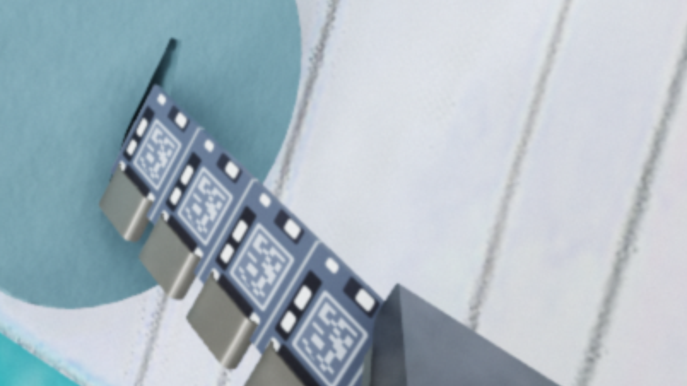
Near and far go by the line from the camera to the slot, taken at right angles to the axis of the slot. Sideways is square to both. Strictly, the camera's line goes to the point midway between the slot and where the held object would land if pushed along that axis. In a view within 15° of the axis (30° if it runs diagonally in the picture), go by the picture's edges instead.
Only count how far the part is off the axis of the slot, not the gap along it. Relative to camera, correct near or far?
Far
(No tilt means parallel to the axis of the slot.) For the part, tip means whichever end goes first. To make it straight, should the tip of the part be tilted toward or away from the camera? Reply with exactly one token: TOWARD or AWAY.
AWAY
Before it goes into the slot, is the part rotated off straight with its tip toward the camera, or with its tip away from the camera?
It's rotated with its tip toward the camera.
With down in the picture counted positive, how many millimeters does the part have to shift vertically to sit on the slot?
-5 mm
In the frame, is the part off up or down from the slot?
down
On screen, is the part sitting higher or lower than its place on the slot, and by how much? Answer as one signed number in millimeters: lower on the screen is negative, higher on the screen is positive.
-5 mm
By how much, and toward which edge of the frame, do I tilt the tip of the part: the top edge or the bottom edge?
8° toward the bottom edge
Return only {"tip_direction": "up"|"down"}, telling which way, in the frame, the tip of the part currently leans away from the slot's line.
{"tip_direction": "up"}
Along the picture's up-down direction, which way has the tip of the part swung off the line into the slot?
Upward
